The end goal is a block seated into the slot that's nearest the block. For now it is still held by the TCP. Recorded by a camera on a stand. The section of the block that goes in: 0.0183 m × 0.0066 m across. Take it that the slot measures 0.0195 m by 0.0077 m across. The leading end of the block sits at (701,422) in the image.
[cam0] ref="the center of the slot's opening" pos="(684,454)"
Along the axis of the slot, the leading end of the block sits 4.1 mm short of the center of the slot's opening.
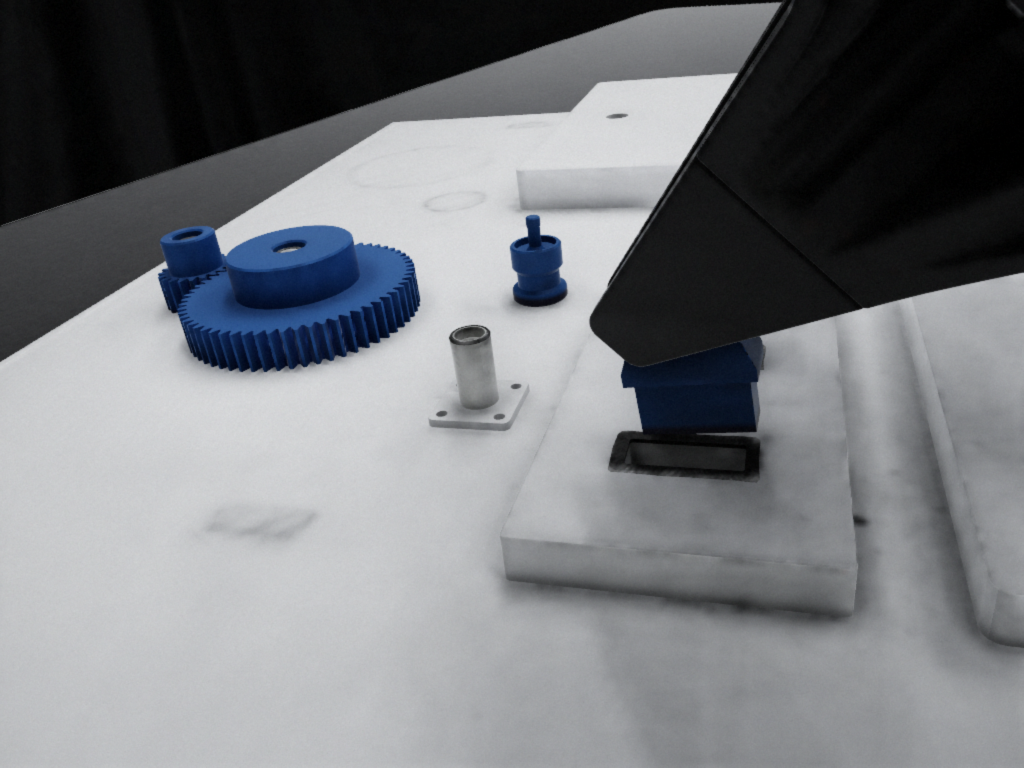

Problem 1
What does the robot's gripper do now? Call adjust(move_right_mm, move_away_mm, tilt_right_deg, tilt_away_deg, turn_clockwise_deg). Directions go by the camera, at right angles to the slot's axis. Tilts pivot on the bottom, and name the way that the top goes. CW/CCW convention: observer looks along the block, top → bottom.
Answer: adjust(-2.7, -3.2, 7, -1, -3)

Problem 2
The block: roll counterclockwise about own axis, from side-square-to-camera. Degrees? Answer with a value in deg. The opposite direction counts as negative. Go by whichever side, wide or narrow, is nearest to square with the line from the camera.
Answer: -13
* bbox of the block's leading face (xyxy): [643, 410, 760, 434]
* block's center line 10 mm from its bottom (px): (693,369)
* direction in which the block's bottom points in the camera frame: [0.23, 0.87, 0.44]
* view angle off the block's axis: 59°
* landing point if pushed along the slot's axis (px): (701,443)
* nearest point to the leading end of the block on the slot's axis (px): (684,433)
